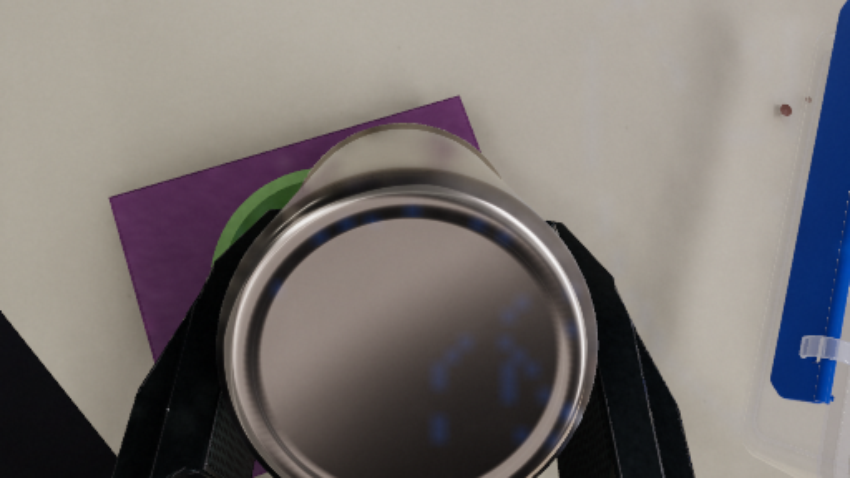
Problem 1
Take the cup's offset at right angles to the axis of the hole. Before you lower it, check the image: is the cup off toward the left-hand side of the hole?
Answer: No

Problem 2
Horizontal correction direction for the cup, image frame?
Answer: left

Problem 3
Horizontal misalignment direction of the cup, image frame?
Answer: right

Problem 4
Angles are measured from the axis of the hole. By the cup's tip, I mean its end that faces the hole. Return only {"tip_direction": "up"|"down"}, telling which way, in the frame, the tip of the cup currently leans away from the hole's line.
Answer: {"tip_direction": "up"}

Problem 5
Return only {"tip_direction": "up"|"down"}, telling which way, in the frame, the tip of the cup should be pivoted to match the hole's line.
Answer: {"tip_direction": "down"}

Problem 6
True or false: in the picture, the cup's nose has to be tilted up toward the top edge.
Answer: False

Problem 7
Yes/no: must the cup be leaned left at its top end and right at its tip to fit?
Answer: no

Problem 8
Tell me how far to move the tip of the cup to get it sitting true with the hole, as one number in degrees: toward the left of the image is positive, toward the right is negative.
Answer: 3°

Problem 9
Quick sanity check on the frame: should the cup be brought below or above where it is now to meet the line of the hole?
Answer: Below

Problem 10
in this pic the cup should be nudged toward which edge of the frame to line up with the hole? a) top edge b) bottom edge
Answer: b

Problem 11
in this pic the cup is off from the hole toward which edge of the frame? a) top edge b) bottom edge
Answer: a
